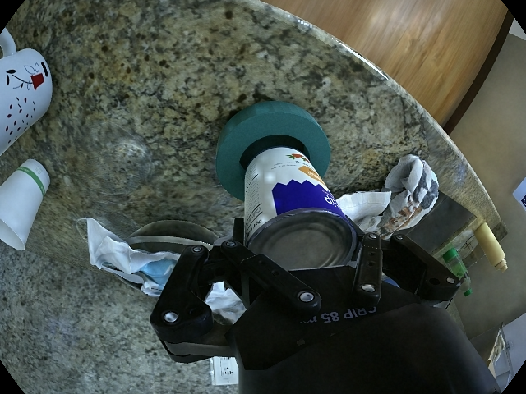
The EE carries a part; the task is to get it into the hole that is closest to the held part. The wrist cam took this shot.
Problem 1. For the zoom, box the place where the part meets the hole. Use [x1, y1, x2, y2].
[140, 110, 360, 330]
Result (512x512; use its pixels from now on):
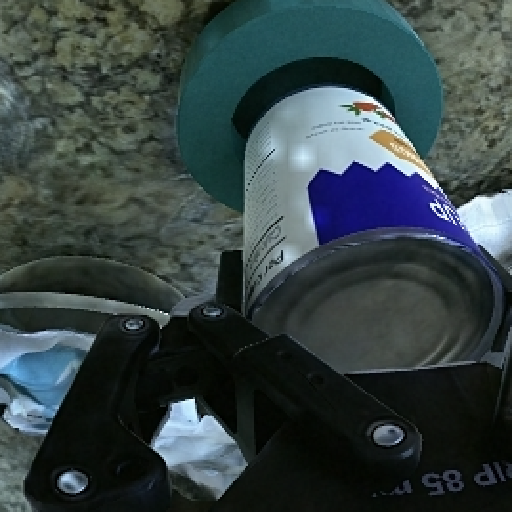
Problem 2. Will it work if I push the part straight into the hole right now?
Not yet. Tilt the part's tail end 15 deg farther from the camera, pivoting on its leading end. Move the part 10.8 mm closer to the camera. Then slide it straight in.
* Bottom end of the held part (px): (324, 161)
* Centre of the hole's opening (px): (314, 130)
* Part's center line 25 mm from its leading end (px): (333, 188)
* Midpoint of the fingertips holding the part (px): (350, 261)
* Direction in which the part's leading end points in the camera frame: [-0.07, -0.52, 0.85]
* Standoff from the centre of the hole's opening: 9.7 mm
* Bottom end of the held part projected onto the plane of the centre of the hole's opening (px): (321, 147)
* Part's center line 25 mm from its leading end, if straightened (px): (335, 199)
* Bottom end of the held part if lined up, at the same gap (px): (318, 144)
